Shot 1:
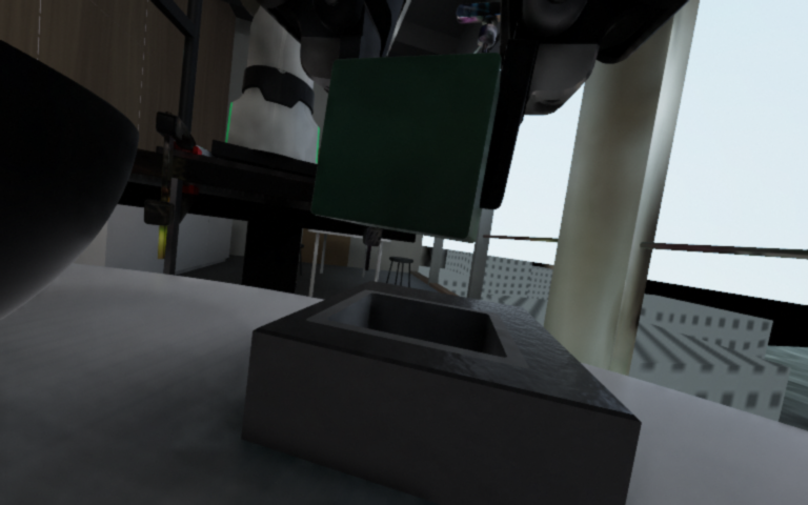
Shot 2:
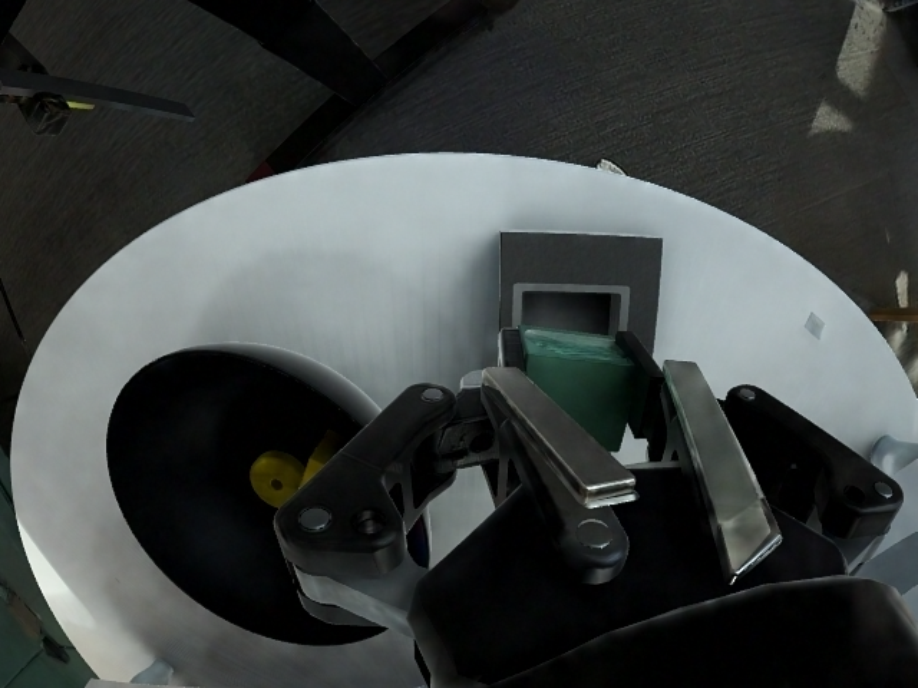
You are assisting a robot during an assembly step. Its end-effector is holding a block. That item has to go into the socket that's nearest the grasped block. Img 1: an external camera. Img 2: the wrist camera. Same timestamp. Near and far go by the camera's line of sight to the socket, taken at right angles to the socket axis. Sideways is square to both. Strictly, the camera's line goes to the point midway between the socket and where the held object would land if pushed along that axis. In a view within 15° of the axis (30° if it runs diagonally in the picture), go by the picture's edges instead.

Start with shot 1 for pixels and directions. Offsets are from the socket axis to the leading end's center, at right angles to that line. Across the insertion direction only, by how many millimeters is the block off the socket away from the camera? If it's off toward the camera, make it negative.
-6 mm

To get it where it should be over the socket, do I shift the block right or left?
right

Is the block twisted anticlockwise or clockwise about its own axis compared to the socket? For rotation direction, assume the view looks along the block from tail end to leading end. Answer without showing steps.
Clockwise

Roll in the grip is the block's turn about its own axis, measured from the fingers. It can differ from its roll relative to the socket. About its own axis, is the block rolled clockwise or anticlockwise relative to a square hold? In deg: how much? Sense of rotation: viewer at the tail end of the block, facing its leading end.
Clockwise, 6°

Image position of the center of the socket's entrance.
(421, 316)

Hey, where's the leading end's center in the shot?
(402, 230)

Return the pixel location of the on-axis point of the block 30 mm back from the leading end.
(421, 118)

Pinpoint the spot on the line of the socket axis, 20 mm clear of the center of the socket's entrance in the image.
(430, 249)

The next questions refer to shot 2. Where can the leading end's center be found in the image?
(558, 368)

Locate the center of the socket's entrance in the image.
(570, 334)

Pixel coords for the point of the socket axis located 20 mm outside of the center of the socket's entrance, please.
(578, 347)

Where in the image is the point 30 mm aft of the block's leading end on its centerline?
(573, 399)

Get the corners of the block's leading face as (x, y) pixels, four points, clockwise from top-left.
(517, 323), (612, 335), (596, 410), (505, 400)

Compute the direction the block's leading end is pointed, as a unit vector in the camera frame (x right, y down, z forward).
[0.04, -0.28, 0.96]

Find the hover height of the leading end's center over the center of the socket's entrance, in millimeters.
24 mm

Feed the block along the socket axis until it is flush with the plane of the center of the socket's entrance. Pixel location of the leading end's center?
(551, 349)

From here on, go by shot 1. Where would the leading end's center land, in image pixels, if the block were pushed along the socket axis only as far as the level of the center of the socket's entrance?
(390, 317)

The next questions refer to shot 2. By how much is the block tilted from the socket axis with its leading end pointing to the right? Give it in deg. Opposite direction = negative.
-2

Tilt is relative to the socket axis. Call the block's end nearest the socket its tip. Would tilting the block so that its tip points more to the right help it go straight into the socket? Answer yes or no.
yes
